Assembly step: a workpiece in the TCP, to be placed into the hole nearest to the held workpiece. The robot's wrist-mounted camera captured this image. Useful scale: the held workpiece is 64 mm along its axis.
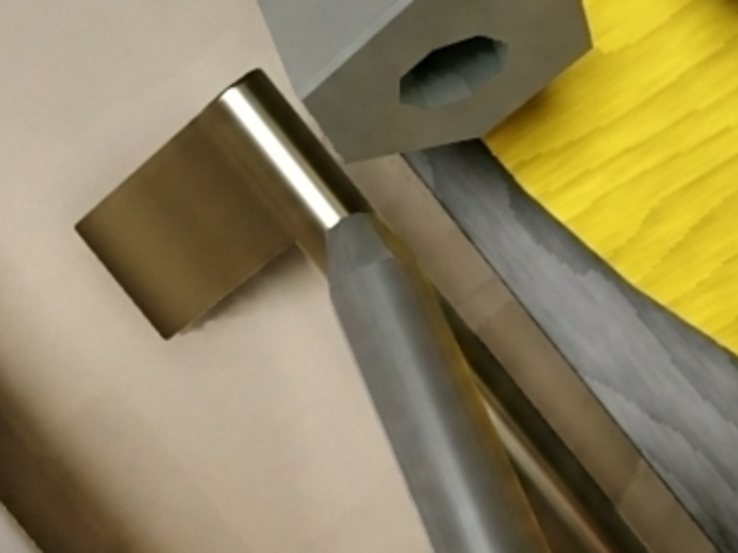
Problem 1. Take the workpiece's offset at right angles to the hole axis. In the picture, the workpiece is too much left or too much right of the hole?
Too much left

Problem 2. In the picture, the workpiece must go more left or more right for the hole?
More right

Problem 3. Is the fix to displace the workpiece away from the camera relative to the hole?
No

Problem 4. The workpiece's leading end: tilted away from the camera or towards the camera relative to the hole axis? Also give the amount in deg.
0°

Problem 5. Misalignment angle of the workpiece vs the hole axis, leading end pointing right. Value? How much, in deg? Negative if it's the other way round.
-1
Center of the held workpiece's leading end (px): (349, 224)
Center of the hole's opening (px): (453, 73)
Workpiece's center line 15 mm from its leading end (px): (426, 404)
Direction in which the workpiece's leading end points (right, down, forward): [-0.36, -0.84, 0.41]
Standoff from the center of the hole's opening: 1.9 mm
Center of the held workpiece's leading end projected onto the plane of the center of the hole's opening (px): (340, 202)
